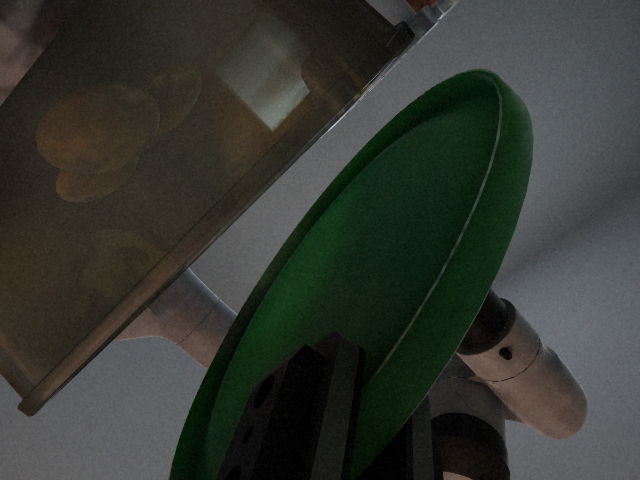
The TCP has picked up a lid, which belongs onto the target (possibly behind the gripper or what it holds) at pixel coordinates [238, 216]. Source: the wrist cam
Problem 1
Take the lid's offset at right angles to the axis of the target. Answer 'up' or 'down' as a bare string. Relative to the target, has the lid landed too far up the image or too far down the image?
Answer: up
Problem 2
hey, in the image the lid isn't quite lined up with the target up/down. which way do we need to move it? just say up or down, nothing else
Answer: down
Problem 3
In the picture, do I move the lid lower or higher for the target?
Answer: Move it lower in the picture.
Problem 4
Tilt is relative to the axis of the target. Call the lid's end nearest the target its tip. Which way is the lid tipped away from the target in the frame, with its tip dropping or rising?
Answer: dropping
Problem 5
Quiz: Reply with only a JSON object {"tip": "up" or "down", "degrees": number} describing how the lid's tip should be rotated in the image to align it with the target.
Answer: {"tip": "up", "degrees": 9}
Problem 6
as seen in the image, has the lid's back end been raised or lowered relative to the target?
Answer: it's been raised.
